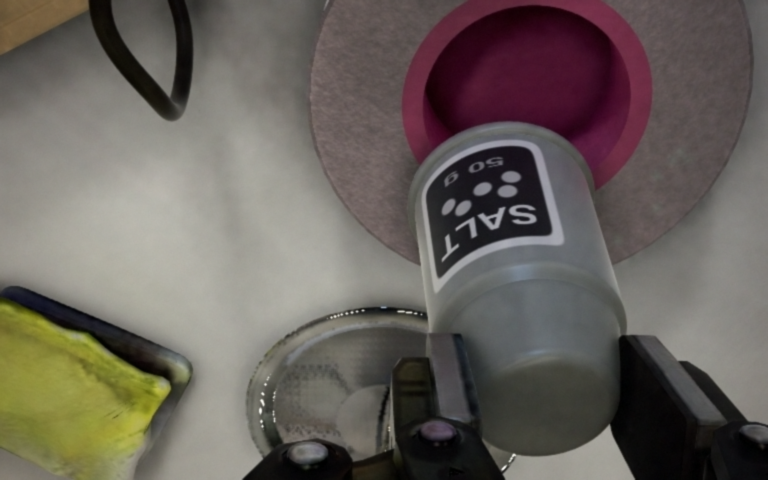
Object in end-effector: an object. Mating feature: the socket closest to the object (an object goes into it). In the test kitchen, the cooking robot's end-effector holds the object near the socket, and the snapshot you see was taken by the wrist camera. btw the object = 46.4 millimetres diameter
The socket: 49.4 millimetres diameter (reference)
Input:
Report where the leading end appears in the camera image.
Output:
(499, 199)
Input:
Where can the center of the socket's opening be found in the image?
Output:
(525, 107)
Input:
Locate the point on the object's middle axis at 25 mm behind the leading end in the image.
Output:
(512, 260)
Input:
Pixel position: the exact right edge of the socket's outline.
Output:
(630, 85)
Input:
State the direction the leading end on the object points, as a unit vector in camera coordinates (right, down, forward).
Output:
[-0.01, -0.59, 0.81]
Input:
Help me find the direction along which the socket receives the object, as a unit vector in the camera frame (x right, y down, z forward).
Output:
[0.04, -0.53, 0.85]
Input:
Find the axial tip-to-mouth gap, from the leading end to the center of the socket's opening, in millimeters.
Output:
3.5
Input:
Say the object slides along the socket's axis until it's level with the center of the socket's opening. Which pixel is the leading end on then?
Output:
(498, 193)
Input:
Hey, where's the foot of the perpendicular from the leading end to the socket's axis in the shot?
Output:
(527, 113)
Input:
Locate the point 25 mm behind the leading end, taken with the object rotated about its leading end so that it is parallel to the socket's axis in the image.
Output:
(507, 254)
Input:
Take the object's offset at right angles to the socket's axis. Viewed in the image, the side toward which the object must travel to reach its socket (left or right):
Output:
Right
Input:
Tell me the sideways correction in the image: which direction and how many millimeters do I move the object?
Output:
Right, 10.4 mm
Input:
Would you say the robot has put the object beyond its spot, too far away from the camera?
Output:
Yes
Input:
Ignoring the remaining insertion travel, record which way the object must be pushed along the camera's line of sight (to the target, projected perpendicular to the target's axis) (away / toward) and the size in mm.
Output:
Toward, 21.7 mm
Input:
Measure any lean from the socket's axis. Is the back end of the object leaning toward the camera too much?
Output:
No
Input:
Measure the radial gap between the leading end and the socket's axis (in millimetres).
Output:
24.1
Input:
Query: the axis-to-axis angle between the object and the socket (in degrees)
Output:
5
